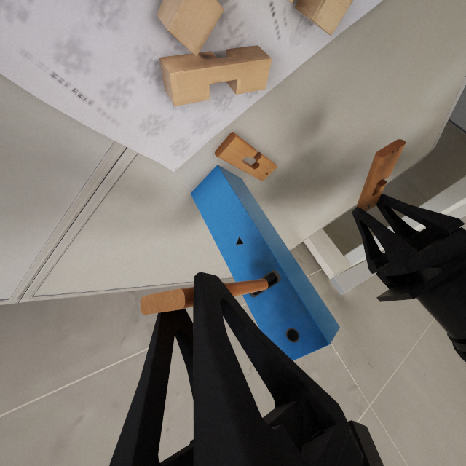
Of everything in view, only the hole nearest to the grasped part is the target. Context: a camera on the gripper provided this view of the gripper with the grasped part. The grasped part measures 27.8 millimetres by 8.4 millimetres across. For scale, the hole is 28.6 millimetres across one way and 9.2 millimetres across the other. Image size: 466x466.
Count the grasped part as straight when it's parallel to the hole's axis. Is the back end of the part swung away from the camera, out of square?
No
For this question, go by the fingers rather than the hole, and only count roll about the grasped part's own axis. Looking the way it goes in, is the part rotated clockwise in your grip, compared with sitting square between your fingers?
Yes
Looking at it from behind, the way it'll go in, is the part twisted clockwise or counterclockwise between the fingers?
clockwise
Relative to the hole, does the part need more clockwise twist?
No.
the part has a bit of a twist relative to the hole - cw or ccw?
cw
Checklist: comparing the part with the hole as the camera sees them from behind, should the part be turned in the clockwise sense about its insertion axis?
No
